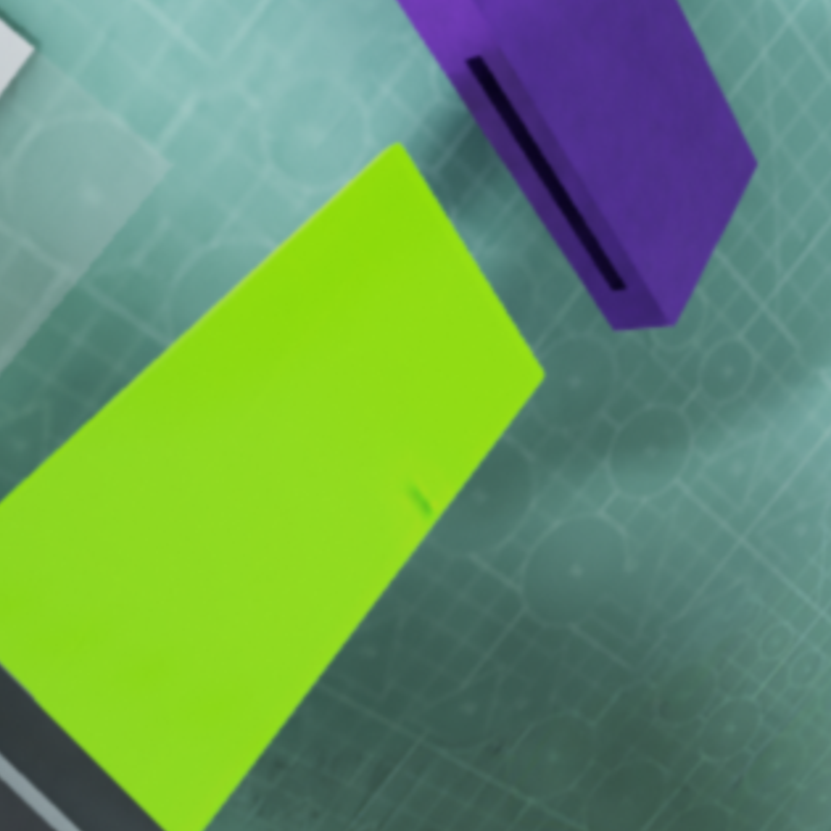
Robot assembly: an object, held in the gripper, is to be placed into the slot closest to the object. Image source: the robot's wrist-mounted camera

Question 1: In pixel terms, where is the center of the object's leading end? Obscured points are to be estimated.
(471, 265)
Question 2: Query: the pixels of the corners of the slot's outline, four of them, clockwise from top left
(464, 60), (480, 54), (627, 288), (612, 290)
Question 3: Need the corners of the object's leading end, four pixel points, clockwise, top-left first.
(390, 147), (401, 141), (546, 373), (534, 376)
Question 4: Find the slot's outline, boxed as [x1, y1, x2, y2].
[464, 54, 627, 290]
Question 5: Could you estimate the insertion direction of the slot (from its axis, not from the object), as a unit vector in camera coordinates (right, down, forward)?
[0.47, -0.79, 0.39]
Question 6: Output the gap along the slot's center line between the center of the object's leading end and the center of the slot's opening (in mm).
11.6
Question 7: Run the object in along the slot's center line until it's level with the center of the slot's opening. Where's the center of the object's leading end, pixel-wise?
(500, 219)
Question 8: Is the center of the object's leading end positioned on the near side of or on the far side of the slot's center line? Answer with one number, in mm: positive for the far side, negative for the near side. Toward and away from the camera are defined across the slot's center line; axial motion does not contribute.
15.8
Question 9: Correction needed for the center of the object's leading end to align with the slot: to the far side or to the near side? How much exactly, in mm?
15.8 mm to the near side
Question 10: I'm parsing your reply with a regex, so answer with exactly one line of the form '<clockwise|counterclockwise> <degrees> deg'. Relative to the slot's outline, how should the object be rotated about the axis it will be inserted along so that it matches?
clockwise 6 deg
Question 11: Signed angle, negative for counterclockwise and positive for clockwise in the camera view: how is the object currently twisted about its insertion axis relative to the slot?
-6°
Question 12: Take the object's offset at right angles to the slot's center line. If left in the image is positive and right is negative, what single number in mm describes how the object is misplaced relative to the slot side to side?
+4.1 mm
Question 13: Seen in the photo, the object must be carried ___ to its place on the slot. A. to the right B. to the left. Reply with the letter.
A
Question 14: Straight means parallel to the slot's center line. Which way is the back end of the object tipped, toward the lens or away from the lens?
Toward the lens
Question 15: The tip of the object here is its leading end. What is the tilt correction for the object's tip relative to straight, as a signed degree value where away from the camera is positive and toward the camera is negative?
-10°
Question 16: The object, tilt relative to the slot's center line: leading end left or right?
right
